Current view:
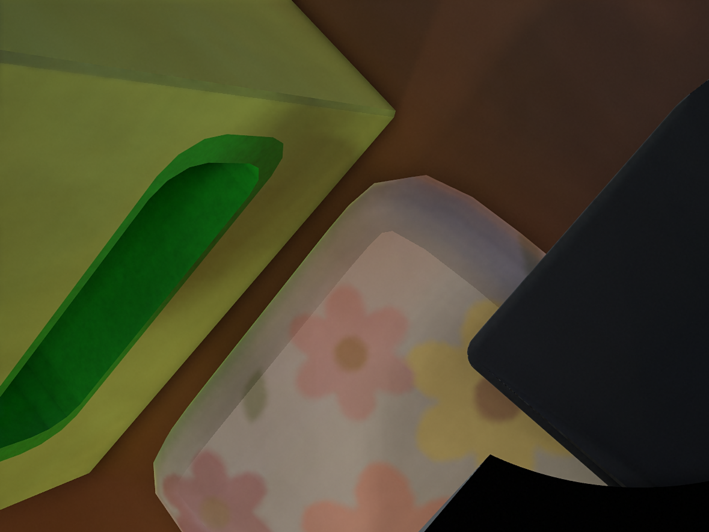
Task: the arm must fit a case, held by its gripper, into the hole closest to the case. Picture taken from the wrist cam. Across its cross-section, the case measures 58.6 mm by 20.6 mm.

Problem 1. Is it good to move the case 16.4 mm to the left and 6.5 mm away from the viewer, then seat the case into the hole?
Not yet. Tilt the case's rear end 9° to the left and 4° toward the viewer, pivoting on its leading end. Twist it 6° anticlockwise, as seen from its rear end. Then make that move, and guide it straight in.
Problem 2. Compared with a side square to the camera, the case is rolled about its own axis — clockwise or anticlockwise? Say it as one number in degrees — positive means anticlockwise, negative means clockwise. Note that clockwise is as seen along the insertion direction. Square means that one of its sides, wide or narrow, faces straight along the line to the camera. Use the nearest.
22
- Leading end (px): (266, 315)
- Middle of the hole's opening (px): (109, 317)
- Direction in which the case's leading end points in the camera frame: [-0.75, -0.65, 0.11]
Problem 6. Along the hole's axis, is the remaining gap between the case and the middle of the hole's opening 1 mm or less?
No
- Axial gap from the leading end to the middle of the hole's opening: 15.9 mm
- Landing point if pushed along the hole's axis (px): (193, 229)
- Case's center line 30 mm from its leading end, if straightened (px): (414, 492)
